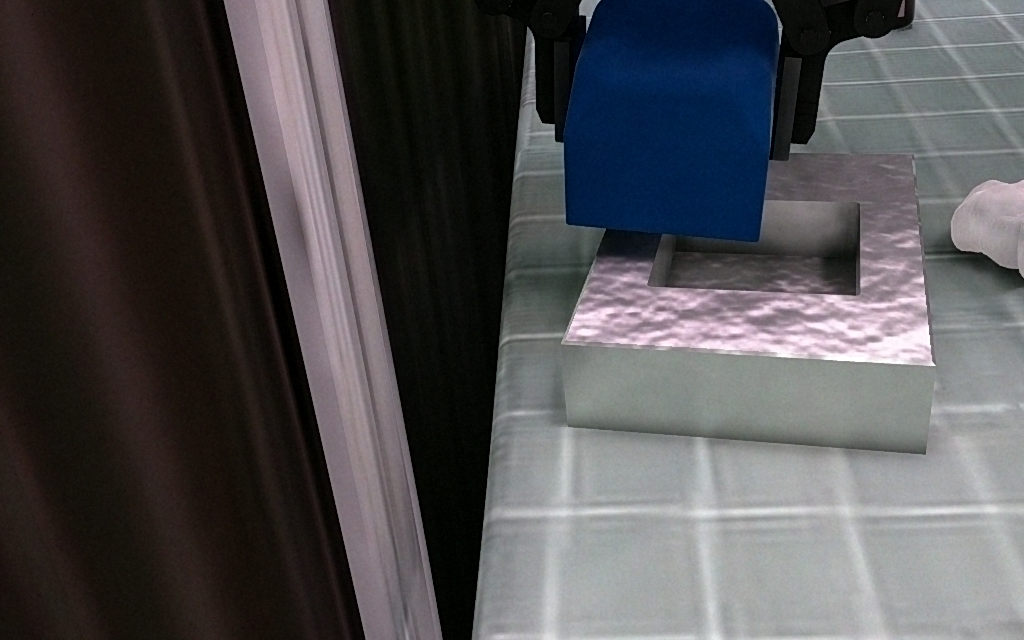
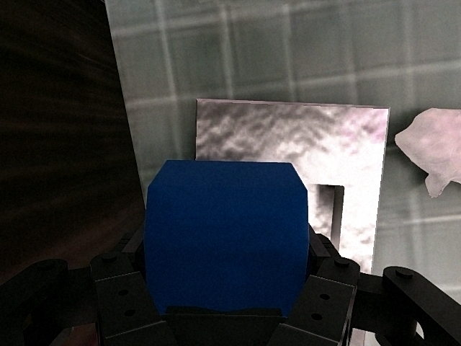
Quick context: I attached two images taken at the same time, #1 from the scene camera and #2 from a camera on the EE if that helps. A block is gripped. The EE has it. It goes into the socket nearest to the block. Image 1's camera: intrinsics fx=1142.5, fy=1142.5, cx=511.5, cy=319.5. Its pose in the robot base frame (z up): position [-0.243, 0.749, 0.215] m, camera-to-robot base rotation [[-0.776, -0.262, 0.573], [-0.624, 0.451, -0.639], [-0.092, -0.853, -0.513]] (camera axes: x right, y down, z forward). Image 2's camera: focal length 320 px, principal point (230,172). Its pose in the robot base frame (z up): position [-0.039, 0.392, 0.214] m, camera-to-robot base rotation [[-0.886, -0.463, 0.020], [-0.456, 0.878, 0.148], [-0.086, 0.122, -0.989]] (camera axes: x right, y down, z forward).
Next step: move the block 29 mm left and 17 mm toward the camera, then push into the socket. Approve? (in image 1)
No. That move goes the wrong way. Tilt the block's back end 4° left and 12° away from the camera, pivoting on its leading end. Move the block 29 mm right and 17 mm toward the camera. Then guide it straight in.
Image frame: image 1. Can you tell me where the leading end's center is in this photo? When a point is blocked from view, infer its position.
(671,176)
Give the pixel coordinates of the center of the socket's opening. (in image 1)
(758,242)
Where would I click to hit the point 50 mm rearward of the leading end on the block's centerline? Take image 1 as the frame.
(678,48)
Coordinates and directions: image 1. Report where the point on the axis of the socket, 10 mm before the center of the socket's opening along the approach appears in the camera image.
(758,215)
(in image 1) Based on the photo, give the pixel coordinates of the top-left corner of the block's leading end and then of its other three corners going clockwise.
(596,118), (770,131), (759,242), (565,224)
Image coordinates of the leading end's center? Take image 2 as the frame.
(227,218)
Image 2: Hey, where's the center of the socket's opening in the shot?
(281,238)
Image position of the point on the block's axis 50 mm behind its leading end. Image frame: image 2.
(225,278)
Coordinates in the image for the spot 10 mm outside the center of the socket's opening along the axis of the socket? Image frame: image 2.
(283,243)
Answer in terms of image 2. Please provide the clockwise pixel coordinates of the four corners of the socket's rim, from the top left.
(228,178), (345,185), (334,296), (223,286)
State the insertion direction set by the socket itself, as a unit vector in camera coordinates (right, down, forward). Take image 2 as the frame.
[0.09, -0.12, 0.99]
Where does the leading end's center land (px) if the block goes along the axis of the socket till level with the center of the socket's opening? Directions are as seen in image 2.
(230,210)
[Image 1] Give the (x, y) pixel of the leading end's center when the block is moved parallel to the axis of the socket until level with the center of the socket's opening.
(672,221)
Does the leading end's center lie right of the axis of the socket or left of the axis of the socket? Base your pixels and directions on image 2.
Left
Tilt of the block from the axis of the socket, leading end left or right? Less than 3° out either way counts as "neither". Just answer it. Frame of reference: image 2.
Left
